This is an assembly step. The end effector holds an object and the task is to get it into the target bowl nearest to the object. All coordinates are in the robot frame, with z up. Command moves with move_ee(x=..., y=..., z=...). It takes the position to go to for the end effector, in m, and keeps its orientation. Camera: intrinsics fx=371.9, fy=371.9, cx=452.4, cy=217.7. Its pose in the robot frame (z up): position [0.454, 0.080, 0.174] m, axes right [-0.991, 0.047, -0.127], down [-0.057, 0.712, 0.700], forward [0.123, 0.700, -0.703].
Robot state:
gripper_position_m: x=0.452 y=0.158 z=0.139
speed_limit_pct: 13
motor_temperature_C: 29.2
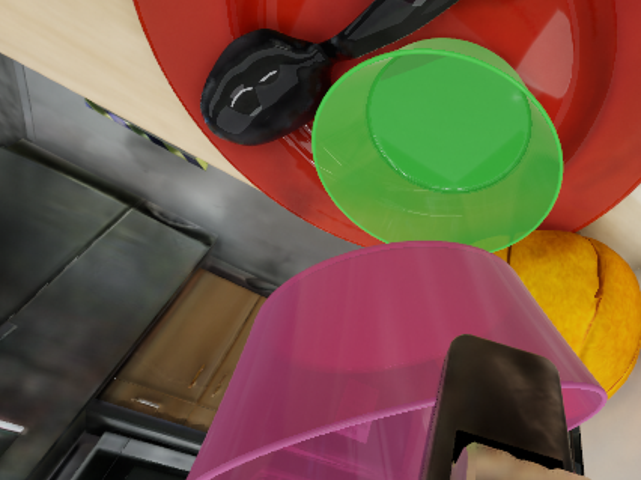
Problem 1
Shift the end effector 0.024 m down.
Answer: move_ee(x=0.452, y=0.158, z=0.115)
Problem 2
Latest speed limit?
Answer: 13%
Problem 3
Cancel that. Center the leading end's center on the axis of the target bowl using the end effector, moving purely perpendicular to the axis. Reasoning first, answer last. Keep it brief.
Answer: Now at x=0.452 y=0.158 z=0.139
Move by x=-0.005 y=-0.014 z=0.000
x: 0.452 - 0.005 = 0.447
y: 0.158 - 0.014 = 0.144
z: 0.139 + 0.000 = 0.139
So: move_ee(x=0.447, y=0.144, z=0.139)
